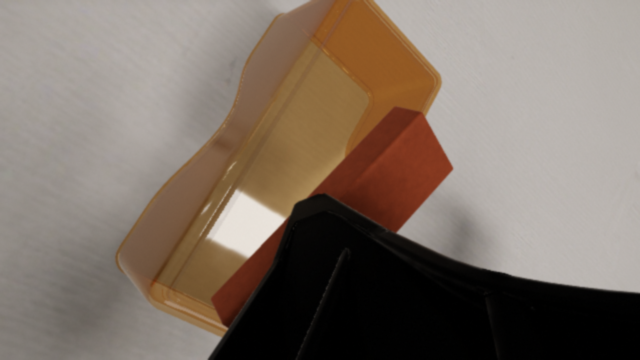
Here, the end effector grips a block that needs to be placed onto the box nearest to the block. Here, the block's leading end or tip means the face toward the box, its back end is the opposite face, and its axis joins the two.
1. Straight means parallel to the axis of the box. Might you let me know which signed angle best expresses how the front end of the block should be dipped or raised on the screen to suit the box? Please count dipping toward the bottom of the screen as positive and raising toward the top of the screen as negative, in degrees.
+15°

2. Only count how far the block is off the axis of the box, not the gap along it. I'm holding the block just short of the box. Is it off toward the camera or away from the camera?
It's off toward the camera.

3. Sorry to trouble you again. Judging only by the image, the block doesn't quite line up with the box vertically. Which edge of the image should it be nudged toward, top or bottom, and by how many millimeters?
Top, 20 mm

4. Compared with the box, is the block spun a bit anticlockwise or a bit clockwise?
clockwise

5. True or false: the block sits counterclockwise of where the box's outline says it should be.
False.

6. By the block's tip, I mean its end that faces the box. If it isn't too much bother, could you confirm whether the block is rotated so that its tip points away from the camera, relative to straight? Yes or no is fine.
No
